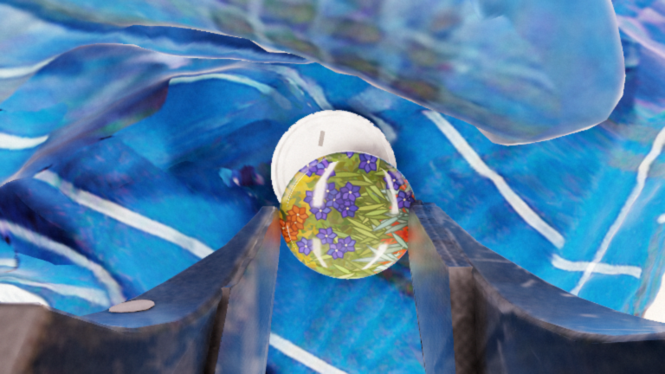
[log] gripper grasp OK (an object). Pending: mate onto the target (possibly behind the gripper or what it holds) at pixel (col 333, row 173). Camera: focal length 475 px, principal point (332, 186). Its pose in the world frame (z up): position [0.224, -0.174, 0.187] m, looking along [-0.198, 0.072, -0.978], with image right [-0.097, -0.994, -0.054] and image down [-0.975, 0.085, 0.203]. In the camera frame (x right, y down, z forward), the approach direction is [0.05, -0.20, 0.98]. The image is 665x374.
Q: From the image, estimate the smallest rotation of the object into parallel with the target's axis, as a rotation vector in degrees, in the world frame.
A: [0, 9, 0]

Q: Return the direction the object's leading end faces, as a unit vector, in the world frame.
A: [0.16, 0.01, -0.99]

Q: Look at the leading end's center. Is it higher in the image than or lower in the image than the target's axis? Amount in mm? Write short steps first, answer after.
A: Leading end at (348, 216), target at (333, 173)
Gap along the axis ≈ 8.9 mm
Pushed straight on, it lands at (348, 209)
Its miss has a component of 35.1 px toward the bottom of the picture
Scale that way ≈ 2.95 px/mm
Offset = 35.1 / 2.95 = 11.9 mm
So: 11.9 mm lower

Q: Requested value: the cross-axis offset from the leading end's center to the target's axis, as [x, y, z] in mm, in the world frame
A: [12.4, 4.0, 0.0]

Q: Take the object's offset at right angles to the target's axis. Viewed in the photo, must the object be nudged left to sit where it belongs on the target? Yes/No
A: Yes

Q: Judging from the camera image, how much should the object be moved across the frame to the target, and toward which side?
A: 5.1 mm toward the left

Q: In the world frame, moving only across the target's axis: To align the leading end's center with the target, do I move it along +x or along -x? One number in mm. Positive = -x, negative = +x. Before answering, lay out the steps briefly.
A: Move right ≈ -5.1 mm, along [-0.10, -1.00, 0.00]
Move toward the bottom of the picture ≈ -11.9 mm, along [-1.00, 0.10, 0.00]
x: -5.1 × -0.1 + -11.9 × -1.0 = 12.4 mm
So: -12.4

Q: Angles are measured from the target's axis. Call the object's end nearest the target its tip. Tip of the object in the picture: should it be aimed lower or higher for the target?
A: lower

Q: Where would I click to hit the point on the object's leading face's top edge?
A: (348, 150)

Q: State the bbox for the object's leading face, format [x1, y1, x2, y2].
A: [280, 150, 417, 275]

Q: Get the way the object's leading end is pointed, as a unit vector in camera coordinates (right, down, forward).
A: [0.03, -0.36, 0.93]

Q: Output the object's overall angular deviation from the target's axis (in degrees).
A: 9
